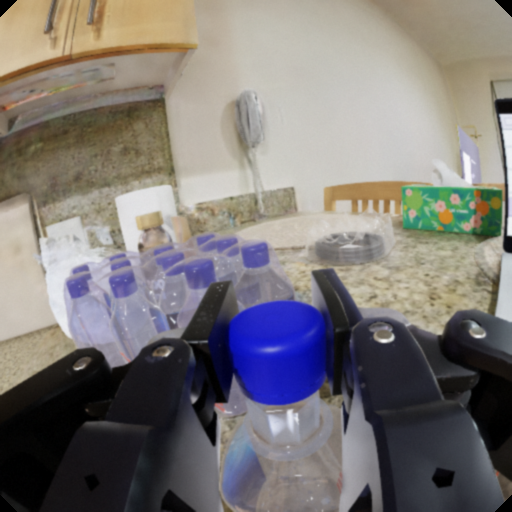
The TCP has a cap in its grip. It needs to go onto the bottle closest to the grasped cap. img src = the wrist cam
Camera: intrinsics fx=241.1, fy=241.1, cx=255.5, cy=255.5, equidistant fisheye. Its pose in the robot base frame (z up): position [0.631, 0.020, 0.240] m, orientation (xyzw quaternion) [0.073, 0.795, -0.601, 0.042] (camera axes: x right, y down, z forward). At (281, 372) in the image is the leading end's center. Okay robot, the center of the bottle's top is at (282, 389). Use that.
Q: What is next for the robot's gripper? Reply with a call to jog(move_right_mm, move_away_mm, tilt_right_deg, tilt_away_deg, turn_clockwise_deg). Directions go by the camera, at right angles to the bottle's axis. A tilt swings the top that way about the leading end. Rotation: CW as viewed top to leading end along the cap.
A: jog(-0.5, -4.9, 1, -3, 0)
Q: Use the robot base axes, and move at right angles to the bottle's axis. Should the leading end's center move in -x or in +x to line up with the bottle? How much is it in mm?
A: +x, 0.8 mm
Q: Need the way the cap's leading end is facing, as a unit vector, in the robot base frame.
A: [-0.01, 0.06, -1.00]
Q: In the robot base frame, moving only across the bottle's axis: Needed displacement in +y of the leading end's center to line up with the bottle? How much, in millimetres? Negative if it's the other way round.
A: 4.9
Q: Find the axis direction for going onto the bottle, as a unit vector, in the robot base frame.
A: [0.00, 0.00, -1.00]
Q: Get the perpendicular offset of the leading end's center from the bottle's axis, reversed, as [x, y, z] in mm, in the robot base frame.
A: [0.8, 4.9, 0.0]
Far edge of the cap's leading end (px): (277, 347)
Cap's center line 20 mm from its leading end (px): (273, 319)
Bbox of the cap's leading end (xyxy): [236, 346, 327, 406]
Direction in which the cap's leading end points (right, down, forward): [0.16, 0.96, 0.22]
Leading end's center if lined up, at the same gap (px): (281, 383)
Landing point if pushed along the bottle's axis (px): (282, 378)
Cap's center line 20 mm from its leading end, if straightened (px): (274, 321)
